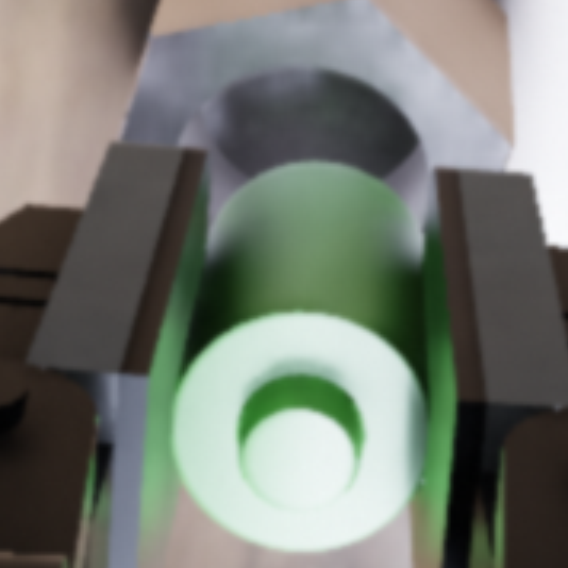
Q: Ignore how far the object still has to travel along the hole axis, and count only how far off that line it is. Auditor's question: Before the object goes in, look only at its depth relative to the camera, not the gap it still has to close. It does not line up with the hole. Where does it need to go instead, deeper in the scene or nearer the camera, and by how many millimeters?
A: Nearer the camera, 4.2 mm
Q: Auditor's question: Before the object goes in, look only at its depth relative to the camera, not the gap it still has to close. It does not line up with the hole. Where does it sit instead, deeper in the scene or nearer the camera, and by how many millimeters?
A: Deeper in the scene, 4.2 mm
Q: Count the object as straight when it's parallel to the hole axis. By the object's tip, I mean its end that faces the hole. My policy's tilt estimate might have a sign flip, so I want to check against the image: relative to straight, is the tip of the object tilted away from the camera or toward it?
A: The tip is tilted away from the camera.
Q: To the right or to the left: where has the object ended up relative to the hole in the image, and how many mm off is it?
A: To the right, 1.9 mm
